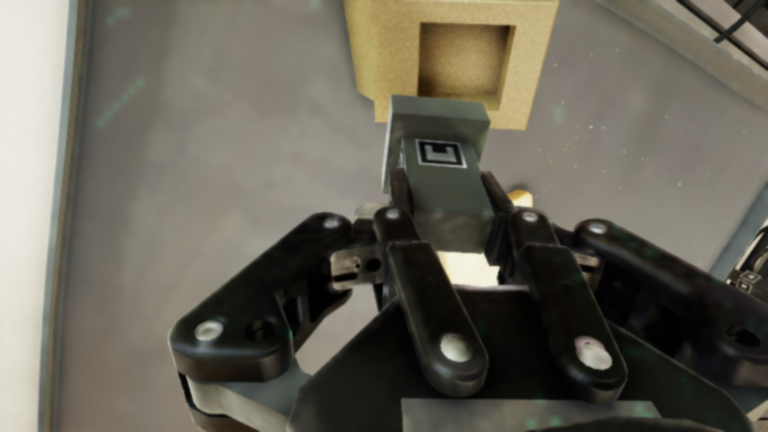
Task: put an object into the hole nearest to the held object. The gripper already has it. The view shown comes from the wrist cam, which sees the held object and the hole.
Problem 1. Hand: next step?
Tilt the object's tail end 8.2° left and 4.7° away from the camera, pivoting on its leading end. Twist it 6.1° counterclockwise, as seen from its tail end. Shift the object 14.7 mm right and 17.4 mm towards the camera. Then push it straight in.

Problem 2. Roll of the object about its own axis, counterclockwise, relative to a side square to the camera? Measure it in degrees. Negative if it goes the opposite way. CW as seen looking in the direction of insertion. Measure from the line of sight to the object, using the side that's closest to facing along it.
-19.6

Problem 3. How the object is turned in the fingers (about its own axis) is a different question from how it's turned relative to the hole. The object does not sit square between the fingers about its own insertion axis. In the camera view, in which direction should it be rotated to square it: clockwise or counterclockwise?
Counterclockwise

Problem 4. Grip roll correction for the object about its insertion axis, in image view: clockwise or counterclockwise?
counterclockwise
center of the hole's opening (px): (461, 69)
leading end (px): (429, 138)
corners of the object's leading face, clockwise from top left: (390, 93), (482, 101), (462, 178), (381, 172)
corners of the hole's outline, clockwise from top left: (419, 21), (516, 25), (499, 111), (415, 107)
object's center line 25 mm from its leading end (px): (435, 167)
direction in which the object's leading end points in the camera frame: [-0.02, -0.64, 0.77]
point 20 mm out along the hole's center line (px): (462, 89)
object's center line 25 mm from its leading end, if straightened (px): (426, 171)
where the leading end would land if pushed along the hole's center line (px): (432, 101)
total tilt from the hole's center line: 9.5°
